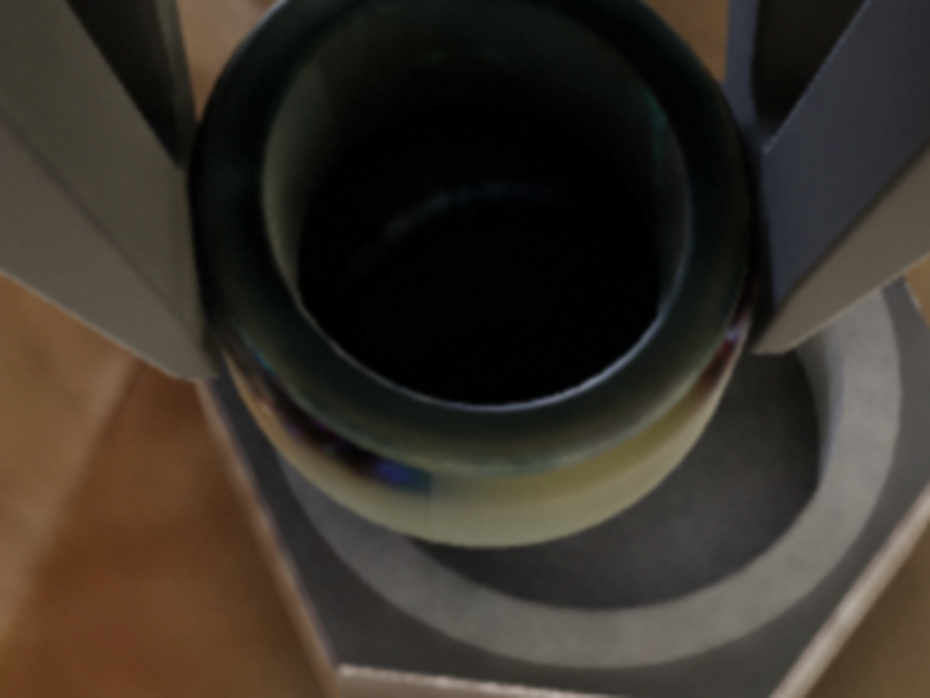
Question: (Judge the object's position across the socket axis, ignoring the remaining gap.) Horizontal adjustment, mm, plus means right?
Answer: 7.7 mm
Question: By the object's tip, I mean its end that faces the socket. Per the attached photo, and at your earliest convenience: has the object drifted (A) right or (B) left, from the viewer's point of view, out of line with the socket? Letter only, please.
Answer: B
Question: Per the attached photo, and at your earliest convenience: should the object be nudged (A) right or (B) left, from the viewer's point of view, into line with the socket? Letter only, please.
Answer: A
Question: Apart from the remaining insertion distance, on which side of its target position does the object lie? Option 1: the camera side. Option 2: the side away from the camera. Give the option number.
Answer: 2
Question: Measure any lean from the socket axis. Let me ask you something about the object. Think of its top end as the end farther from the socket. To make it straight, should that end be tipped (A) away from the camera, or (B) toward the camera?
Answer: A
